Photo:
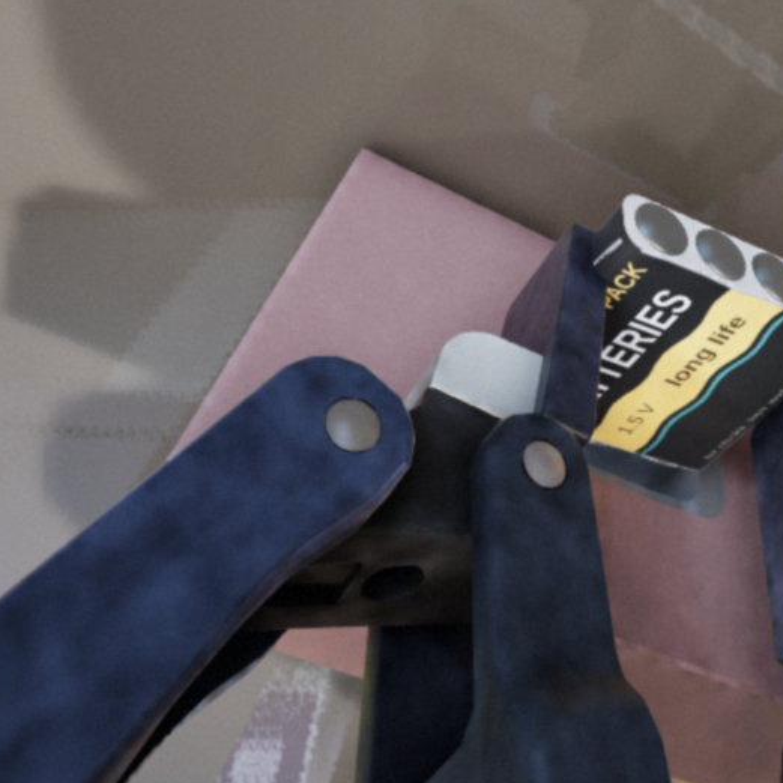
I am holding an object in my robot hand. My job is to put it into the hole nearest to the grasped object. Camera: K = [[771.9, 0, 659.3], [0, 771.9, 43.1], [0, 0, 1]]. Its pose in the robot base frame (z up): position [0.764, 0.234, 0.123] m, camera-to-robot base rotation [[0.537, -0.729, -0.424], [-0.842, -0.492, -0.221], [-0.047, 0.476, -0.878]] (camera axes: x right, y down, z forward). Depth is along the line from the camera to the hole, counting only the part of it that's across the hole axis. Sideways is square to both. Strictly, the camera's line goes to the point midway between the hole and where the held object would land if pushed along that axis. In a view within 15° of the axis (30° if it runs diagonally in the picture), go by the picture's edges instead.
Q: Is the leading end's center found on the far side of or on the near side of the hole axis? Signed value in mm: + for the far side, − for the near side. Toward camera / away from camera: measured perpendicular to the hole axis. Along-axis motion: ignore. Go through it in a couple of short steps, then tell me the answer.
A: Leading end at (599, 417), hole at (588, 429)
Gap along the axis ≈ 1.9 mm
Pushed straight in, it lands at (594, 423)
Its miss has a component of 7.8 px to the far side
Scale that way ≈ 4.63 px/mm
Offset = 7.8 / 4.63 = 1.7 mm
Answer: 1.7

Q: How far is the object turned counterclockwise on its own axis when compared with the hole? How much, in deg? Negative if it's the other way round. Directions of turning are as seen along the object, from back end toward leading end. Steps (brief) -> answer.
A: Across its leading end, its midline runs from (482, 381) to (703, 449)
Matched to the hole, that would run from (485, 364) to (705, 466)
So it's rolled about 8° counterclockwise
Answer: 8

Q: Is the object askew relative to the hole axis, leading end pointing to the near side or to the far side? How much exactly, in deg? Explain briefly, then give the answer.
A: Leading end at (599, 417)
30 mm back along its center line: (701, 315)
If it were straight, that would be at (696, 317)
The difference has a component of 5.0 px to the far side
At about 4.01 px/mm, that's 5.0 / 4.01 = 1.2 mm
Its back end leans asin(1.2 / 30) = 2° that way, so its leading end points to the near side
Answer: Near side, 2°

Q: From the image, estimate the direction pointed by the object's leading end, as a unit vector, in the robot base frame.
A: [-1.00, 0.03, 0.03]

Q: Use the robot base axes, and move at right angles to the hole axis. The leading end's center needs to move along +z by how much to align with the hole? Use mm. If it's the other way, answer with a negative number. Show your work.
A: Move right ≈ 0.0 mm, along [0.00, -0.85, 0.52]
Move to the far side ≈ -1.7 mm, along [0.00, -0.52, -0.85]
z: 0.0 × 0.52 + -1.7 × -0.85 = 1.4 mm
Answer: 1.4

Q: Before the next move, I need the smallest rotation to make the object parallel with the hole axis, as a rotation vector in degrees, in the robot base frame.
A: [0, -2, 2]

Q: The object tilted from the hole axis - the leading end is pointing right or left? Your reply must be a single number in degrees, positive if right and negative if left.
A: -1

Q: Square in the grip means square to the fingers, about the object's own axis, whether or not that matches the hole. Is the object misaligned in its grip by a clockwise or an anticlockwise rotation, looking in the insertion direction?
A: Anticlockwise
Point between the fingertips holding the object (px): (670, 340)
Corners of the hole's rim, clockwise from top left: (478, 348), (698, 445), (699, 510), (460, 410)
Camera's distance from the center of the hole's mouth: 14.9 cm
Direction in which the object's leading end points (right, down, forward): [-0.56, 0.73, 0.39]
